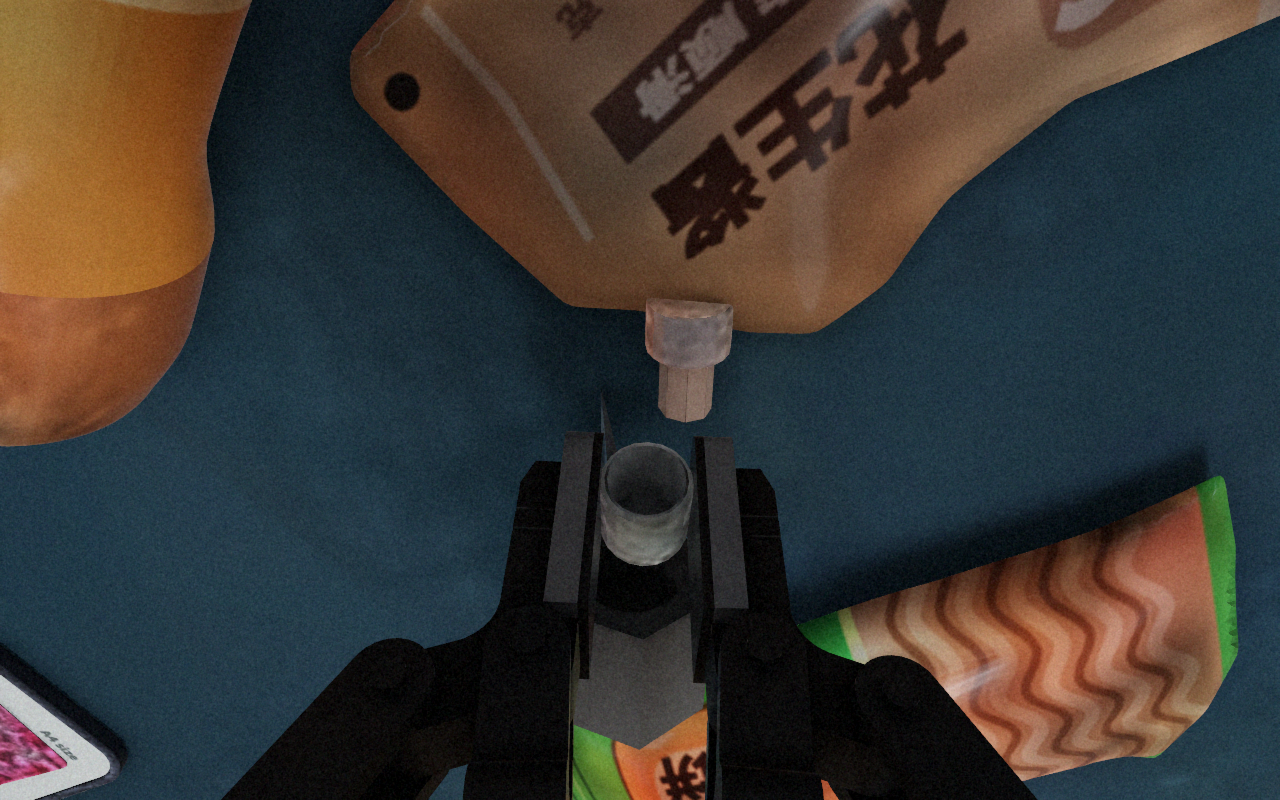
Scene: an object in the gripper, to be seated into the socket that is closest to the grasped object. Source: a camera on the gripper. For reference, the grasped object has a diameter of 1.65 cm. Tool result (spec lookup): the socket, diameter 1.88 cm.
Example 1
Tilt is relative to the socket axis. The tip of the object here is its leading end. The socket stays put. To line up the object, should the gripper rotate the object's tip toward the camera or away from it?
Rotate the tip 22° toward the camera.

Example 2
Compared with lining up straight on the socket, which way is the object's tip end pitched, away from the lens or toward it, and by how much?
Away from the lens, 22°

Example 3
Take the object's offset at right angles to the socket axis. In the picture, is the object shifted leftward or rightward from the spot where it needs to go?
It's shifted rightward.

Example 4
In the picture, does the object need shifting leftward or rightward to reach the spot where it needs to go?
It needs shifting leftward.

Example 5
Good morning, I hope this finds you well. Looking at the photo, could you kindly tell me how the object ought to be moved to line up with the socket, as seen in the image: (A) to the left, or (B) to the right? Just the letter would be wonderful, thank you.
A

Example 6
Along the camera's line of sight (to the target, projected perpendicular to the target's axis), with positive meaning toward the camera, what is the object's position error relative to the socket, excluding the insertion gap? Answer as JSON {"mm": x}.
{"mm": -4.7}

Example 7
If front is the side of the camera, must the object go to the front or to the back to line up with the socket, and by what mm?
To the front, 4.7 mm.

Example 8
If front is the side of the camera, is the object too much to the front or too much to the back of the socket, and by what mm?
Too much to the back, 4.7 mm.
